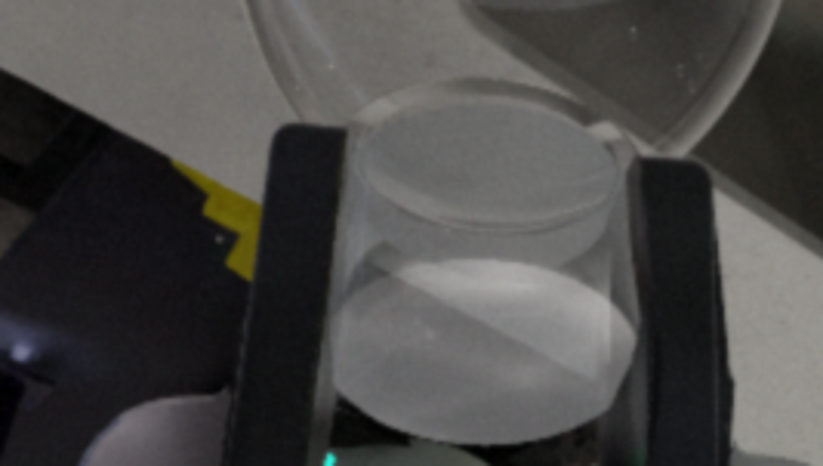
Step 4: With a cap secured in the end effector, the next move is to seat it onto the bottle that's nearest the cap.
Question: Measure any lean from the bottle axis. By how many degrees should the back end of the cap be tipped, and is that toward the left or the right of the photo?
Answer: 3°, toward the left.
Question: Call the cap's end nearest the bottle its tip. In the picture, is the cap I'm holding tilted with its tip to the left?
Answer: Yes
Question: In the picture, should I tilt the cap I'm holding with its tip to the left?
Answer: No
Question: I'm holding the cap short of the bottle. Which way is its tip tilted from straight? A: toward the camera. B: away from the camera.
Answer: B
